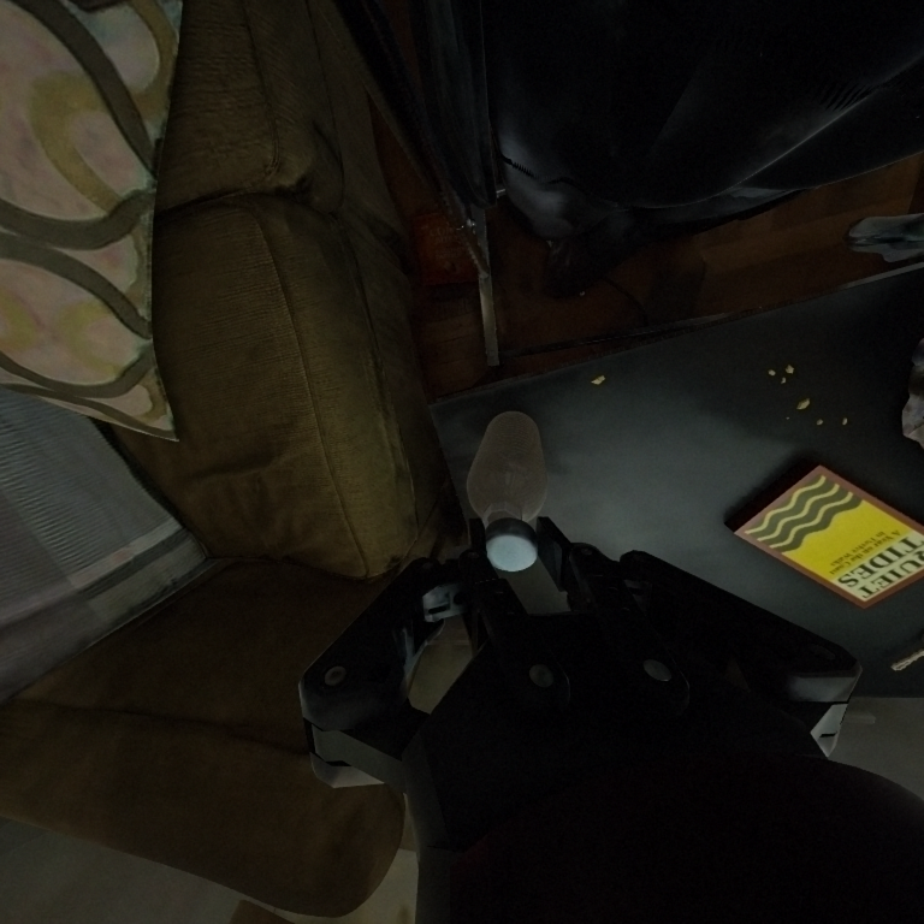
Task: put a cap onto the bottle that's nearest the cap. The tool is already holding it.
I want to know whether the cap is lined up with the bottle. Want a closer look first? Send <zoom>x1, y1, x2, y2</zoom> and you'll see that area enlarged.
<zoom>440, 460, 570, 590</zoom>
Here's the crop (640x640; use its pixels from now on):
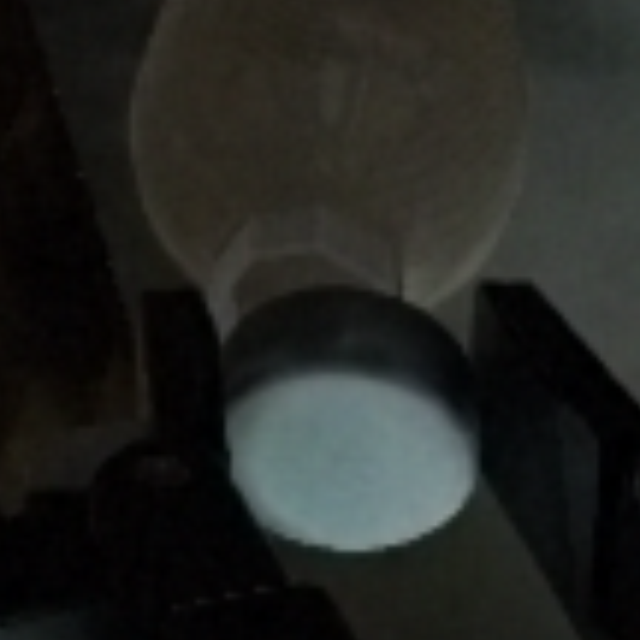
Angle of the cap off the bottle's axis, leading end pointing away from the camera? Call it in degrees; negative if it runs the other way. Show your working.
Leading end at (342, 380)
10 mm back along its center line: (340, 445)
If it were straight, that would be at (340, 435)
The difference has a component of 10.9 px further from the camera
At about 7.27 px/mm, that's 10.9 / 7.27 = 1.5 mm
Its rear end leans asin(1.5 / 10) = 9° that way, so its leading end points nearer to the camera
So: -9
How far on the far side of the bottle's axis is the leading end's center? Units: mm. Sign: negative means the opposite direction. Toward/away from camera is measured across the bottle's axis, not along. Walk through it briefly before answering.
Leading end at (342, 380), bottle at (302, 324)
Gap along the axis ≈ 11.6 mm
Pushed straight on, it lands at (345, 324)
Its miss has a component of 4.1 px nearer to the camera
Scale that way ≈ 6.71 px/mm
Offset = 4.1 / 6.71 = 0.6 mm
So: -0.6
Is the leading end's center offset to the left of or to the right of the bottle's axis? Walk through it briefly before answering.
Leading end at (342, 380), bottle at (302, 324)
Gap along the axis ≈ 11.6 mm
Pushed straight on, it lands at (345, 324)
Its miss has a component of 43.1 px to the right
Scale that way ≈ 8.05 px/mm
Offset = 43.1 / 8.05 = 5.4 mm
So: right
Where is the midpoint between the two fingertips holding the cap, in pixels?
(336, 360)
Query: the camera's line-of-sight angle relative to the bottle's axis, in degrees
34
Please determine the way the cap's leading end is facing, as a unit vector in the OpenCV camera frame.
[0.17, -0.51, 0.85]
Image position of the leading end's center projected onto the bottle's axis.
(297, 380)
